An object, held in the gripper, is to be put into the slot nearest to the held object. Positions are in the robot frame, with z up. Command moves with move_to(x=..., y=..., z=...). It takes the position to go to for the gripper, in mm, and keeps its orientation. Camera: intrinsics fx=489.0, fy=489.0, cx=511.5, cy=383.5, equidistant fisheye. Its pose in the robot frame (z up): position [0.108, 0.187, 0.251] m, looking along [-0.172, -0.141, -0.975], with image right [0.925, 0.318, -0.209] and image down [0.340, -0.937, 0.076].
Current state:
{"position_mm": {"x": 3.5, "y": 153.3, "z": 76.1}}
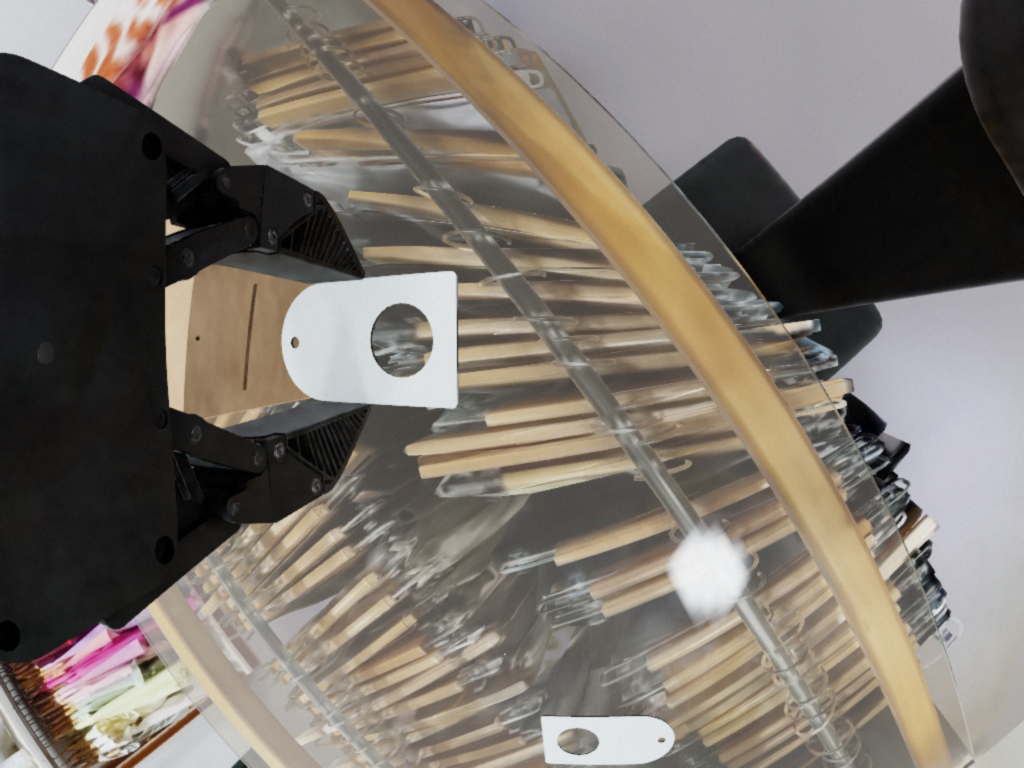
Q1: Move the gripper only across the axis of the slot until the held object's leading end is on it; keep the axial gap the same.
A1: move_to(x=3.5, y=153.0, z=75.8)
